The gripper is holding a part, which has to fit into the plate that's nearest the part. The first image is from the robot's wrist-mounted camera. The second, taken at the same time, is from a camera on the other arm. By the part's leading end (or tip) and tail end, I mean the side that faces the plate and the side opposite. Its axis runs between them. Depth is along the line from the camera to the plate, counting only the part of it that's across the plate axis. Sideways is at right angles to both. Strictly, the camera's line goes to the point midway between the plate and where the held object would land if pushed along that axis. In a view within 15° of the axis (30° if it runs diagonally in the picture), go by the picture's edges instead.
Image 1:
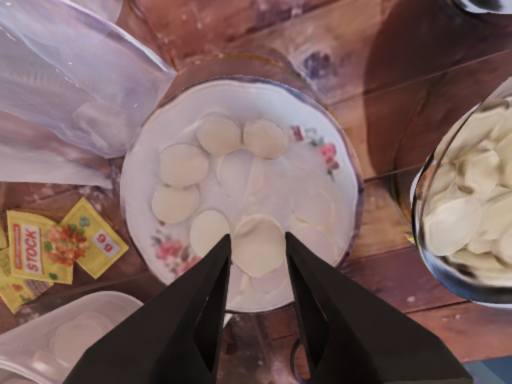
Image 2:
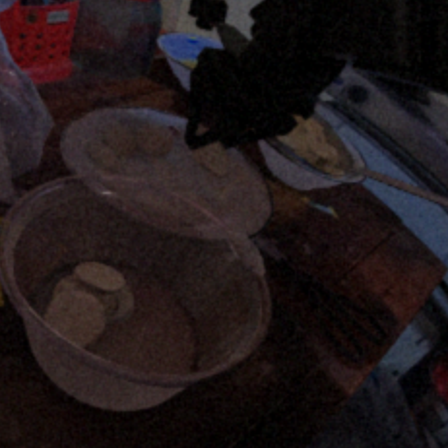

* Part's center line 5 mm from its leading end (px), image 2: x=209, y=149
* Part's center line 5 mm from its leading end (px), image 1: x=258, y=251
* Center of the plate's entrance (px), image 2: x=174, y=167
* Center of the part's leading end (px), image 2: x=207, y=152
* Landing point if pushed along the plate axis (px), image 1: x=259, y=231
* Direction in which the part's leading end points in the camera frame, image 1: [0.06, -0.46, 0.89]

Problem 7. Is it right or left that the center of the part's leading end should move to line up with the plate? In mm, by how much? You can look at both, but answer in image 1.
Left, 23.1 mm
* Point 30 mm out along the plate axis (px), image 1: x=231, y=226

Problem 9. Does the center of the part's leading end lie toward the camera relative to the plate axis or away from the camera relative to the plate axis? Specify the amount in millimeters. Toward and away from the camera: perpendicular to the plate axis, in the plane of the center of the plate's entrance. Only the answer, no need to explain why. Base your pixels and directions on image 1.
Away, 9.8 mm
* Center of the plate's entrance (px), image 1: x=238, y=214

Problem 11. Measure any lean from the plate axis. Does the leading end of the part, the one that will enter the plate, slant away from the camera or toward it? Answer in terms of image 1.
toward

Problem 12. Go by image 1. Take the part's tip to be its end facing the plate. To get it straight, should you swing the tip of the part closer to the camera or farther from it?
farther
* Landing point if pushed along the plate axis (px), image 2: x=198, y=175
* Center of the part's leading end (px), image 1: x=258, y=246
